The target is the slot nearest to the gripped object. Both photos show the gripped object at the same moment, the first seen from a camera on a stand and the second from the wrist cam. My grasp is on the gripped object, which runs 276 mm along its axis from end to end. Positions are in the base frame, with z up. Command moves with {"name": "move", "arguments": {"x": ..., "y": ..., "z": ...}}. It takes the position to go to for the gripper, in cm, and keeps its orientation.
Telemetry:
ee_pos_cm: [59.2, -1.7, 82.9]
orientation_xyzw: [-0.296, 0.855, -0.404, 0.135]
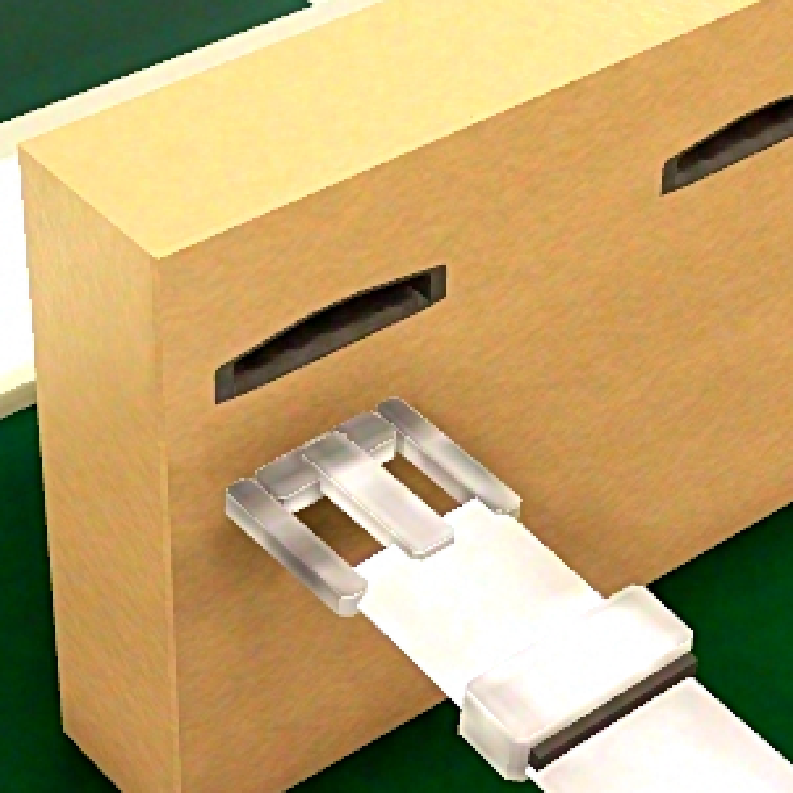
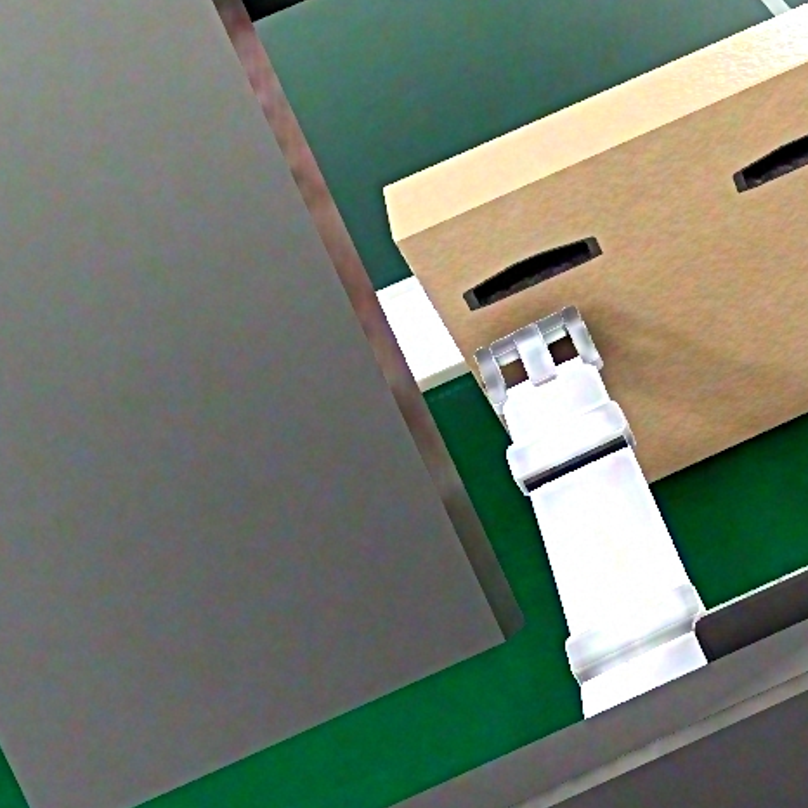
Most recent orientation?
[-0.296, 0.855, -0.404, 0.135]

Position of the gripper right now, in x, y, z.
[59.2, -1.7, 82.9]
